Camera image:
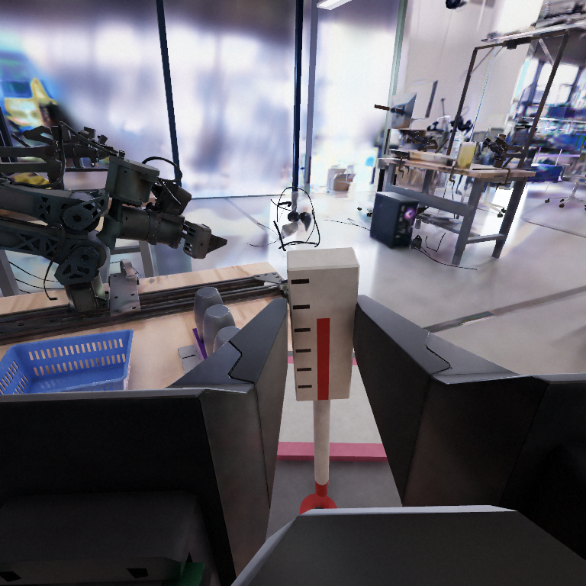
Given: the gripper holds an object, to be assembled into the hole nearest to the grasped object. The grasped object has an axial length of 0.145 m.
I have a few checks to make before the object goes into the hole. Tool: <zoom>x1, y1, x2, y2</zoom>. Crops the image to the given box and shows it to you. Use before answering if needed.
<zoom>270, 450, 390, 570</zoom>
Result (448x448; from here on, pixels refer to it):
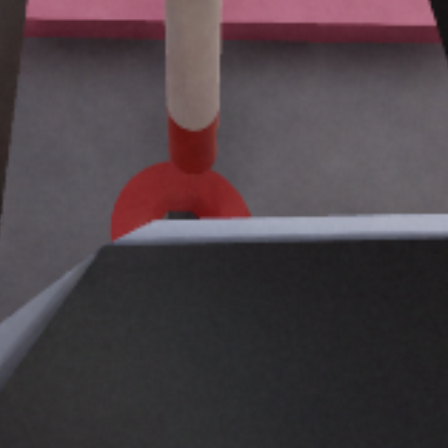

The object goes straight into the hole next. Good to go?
No. Swing the object's top 3 deg to the right and 9 deg further from the camera, pivoting on its bottom. Then push it straight in.
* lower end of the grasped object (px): (192, 161)
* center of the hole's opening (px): (183, 233)
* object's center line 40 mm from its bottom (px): (192, 13)
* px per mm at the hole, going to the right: 6.7
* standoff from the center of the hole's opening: 18.8 mm
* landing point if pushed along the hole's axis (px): (182, 236)
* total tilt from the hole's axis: 9 deg
